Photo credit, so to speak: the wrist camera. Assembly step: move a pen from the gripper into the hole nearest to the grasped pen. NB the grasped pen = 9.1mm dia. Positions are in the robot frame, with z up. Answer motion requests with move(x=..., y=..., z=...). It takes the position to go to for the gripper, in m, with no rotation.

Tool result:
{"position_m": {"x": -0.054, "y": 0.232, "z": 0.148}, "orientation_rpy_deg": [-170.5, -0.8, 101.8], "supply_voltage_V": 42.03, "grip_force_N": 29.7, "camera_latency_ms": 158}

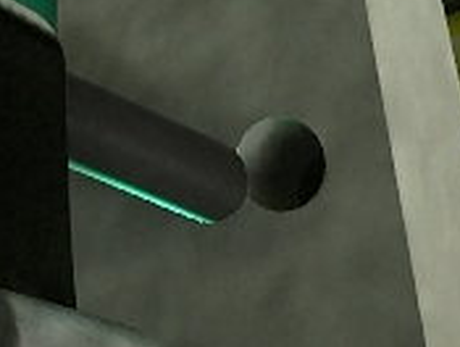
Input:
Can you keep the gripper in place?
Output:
move(x=-0.054, y=0.232, z=0.148)
